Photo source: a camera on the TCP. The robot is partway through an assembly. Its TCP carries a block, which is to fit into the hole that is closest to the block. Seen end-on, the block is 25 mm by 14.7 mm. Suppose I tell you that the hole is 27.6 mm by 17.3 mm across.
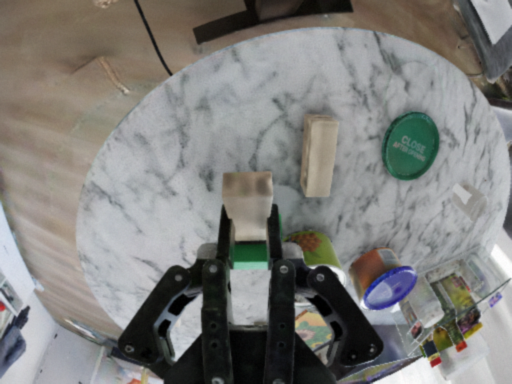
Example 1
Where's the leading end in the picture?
[250, 232]
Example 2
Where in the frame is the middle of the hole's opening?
[253, 231]
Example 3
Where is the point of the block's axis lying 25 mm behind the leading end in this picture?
[249, 220]
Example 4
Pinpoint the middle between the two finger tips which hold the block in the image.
[249, 211]
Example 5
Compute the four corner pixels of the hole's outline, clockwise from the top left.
[236, 222], [270, 221], [271, 242], [236, 242]
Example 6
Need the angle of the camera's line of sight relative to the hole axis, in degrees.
16
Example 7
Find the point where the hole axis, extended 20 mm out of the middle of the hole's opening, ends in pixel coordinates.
[253, 224]
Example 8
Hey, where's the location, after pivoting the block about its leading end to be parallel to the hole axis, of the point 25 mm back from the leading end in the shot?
[249, 222]
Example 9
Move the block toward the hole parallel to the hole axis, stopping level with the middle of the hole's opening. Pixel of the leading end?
[250, 232]
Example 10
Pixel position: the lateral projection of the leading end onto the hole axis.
[253, 231]
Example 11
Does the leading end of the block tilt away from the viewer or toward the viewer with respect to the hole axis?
Toward
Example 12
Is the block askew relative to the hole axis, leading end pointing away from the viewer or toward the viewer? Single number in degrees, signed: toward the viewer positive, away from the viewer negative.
+3
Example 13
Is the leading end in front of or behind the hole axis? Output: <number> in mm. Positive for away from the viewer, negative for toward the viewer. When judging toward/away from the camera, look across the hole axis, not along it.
0
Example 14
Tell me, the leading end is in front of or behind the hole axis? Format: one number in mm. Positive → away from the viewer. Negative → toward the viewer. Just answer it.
0
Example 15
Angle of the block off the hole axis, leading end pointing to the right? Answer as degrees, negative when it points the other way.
0
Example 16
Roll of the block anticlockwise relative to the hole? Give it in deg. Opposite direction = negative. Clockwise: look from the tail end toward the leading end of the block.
+1
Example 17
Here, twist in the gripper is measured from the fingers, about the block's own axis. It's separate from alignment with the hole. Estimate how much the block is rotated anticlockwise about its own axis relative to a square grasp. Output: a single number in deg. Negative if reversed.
+1
